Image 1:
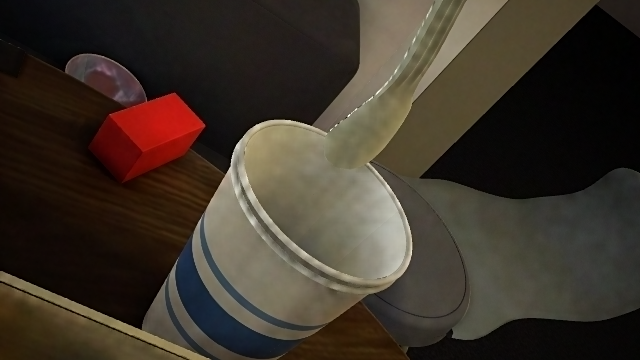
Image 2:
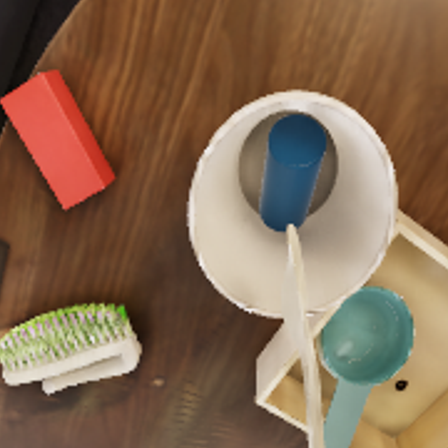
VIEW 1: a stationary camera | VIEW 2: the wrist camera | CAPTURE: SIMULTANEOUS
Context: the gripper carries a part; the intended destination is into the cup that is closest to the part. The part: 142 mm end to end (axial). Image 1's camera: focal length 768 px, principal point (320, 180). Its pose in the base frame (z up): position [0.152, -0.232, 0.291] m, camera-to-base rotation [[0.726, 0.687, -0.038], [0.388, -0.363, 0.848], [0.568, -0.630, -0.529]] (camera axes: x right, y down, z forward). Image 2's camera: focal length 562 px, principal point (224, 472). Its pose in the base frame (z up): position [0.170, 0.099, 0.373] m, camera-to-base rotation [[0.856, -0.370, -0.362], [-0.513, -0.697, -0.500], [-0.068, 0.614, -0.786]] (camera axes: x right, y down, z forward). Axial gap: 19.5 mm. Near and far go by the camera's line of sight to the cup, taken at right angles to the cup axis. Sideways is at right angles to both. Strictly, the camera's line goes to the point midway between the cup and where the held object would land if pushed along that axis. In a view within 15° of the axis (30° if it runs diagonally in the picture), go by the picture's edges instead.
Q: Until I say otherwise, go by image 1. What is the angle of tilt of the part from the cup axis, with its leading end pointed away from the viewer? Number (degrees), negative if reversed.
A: 22
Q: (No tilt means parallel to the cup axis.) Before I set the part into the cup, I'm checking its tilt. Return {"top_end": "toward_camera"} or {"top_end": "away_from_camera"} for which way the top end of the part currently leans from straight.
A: {"top_end": "toward_camera"}
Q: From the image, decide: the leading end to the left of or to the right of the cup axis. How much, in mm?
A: 1.2 mm left
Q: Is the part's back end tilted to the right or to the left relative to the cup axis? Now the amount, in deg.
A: 7° left
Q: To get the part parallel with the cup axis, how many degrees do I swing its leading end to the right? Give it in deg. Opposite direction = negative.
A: -7
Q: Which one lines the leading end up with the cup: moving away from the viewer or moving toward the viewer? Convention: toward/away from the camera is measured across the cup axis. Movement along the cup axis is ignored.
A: away
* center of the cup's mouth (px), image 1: (330, 196)
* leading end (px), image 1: (352, 167)
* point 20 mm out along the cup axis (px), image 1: (358, 165)
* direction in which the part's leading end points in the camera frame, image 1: [-0.29, 0.53, 0.80]
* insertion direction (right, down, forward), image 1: [-0.57, 0.63, 0.53]
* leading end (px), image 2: (292, 241)
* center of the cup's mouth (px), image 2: (289, 219)
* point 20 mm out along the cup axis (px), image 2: (291, 232)
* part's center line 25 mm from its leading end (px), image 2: (298, 285)
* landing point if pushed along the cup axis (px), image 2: (291, 228)
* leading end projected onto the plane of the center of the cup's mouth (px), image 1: (324, 197)
